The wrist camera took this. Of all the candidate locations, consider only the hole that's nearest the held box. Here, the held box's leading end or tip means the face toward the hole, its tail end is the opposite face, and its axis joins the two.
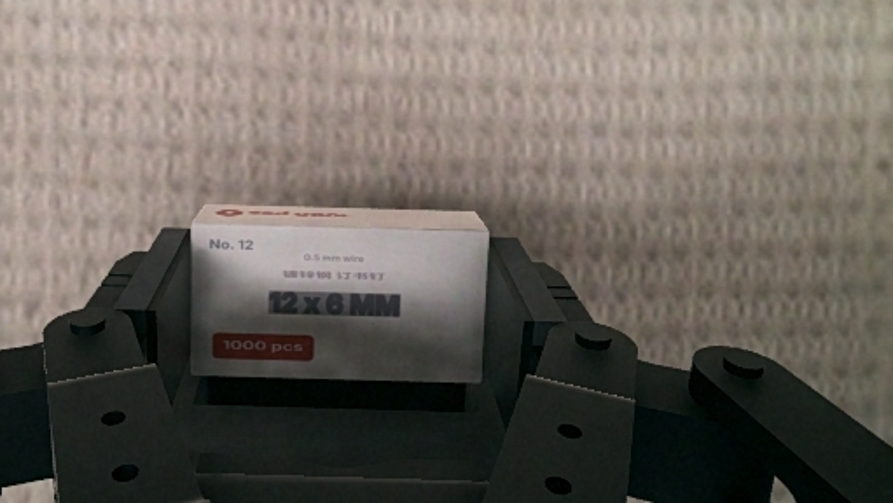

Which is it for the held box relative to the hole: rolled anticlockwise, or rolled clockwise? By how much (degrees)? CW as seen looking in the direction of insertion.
0°
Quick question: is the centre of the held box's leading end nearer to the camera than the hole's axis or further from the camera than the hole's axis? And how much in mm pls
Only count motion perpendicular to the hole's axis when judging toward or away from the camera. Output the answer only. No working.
nearer, 3.5 mm
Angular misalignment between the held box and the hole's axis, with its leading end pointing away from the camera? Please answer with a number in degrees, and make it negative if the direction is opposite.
-9
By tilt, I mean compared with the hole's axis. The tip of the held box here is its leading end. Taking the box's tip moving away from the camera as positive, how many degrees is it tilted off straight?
-9°
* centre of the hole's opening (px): [336, 383]
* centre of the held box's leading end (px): [336, 363]
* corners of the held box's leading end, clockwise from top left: [203, 343], [468, 351], [481, 384], [190, 376]
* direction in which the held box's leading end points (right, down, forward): [-0.03, 0.99, 0.13]
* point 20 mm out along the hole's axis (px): [338, 296]
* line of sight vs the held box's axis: 65°
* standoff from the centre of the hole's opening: 7.2 mm
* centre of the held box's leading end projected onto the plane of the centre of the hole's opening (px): [335, 394]
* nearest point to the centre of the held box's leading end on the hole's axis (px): [337, 353]
